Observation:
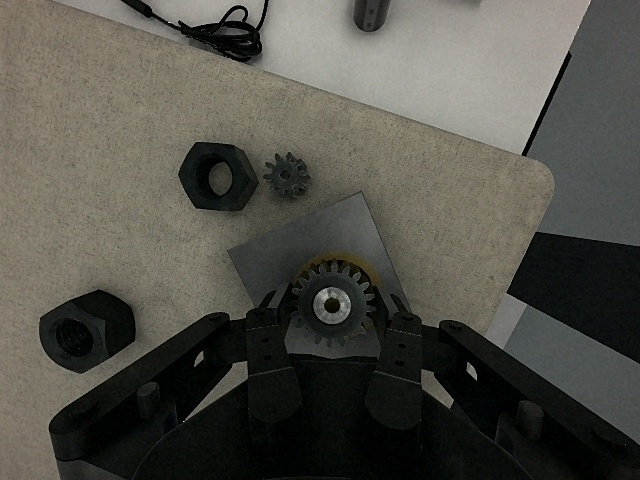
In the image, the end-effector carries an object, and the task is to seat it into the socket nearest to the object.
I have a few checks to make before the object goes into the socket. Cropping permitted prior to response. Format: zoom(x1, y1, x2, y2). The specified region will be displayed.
zoom(270, 220, 430, 380)
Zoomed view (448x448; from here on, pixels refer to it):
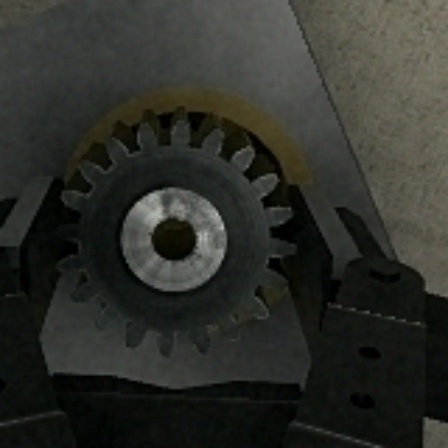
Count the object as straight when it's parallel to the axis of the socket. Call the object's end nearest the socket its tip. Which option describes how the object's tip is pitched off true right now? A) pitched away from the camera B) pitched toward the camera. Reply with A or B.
A
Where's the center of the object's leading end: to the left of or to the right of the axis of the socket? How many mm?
Left, 3.1 mm
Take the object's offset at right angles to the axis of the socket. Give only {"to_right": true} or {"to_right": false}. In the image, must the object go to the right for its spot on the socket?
{"to_right": true}
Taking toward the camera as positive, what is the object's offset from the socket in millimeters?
2.2 mm
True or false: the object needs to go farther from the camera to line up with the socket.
True
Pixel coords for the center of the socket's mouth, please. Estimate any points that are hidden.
[187, 213]
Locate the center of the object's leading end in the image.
[174, 211]
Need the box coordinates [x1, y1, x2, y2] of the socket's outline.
[83, 111, 293, 310]
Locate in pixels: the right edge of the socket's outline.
[293, 216]
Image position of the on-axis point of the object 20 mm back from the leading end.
[173, 239]
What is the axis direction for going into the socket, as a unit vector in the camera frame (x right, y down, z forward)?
[0.06, -0.15, 0.99]
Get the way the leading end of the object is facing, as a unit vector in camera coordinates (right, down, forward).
[0.06, -0.07, 1.00]
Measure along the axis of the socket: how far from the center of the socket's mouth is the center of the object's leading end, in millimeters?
4.5 mm
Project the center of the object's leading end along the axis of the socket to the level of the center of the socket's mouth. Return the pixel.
[174, 204]
